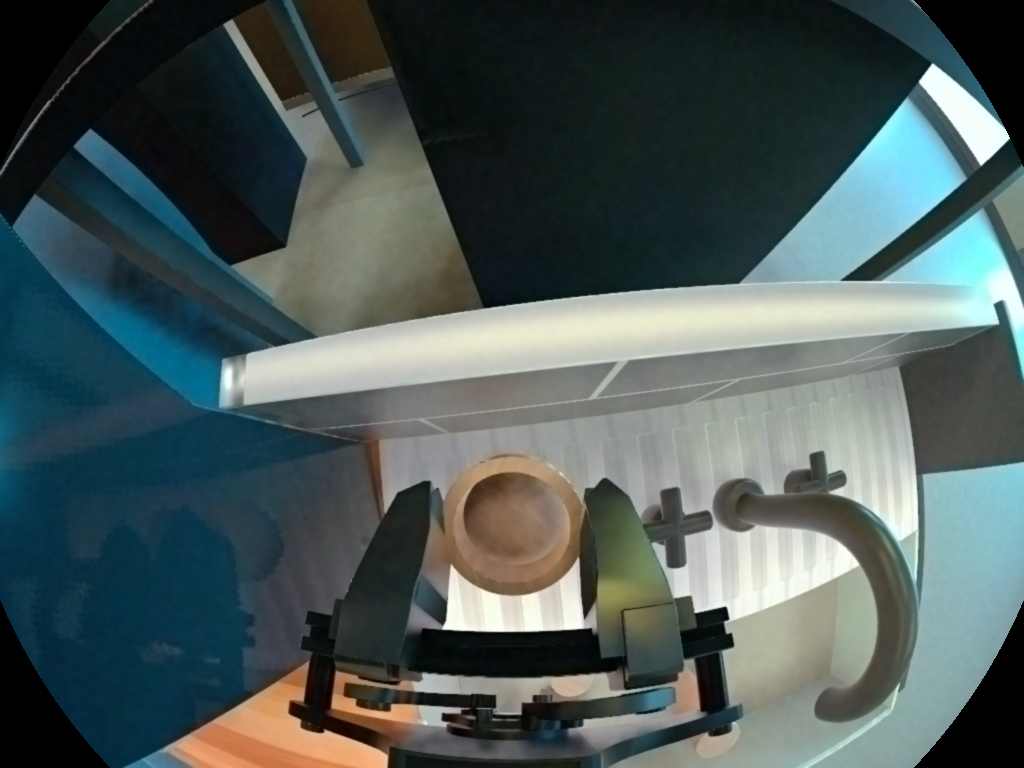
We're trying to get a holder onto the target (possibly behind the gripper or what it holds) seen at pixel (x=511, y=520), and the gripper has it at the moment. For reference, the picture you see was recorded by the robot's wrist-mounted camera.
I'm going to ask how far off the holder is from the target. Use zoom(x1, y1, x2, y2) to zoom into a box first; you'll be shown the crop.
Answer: zoom(430, 430, 620, 620)
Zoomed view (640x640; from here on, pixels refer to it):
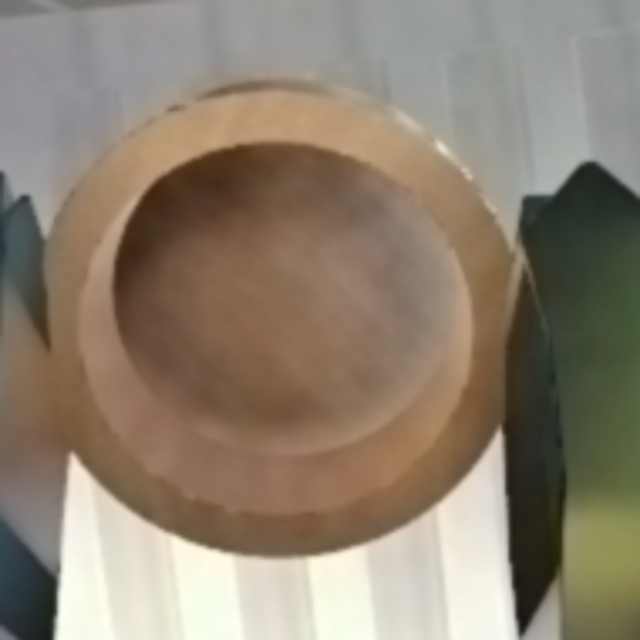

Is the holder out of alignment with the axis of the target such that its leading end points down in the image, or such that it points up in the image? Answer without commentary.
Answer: up

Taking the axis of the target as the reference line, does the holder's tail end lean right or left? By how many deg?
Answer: 0°

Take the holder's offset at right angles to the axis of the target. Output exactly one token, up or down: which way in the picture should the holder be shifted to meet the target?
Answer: down
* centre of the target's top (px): (274, 303)
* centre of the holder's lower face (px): (283, 294)
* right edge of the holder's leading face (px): (502, 291)
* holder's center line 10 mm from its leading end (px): (277, 319)
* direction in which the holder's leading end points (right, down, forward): [0.05, 0.12, 0.99]
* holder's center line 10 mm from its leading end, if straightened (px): (278, 308)
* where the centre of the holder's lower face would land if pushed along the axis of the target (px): (285, 288)
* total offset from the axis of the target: 1.8 mm
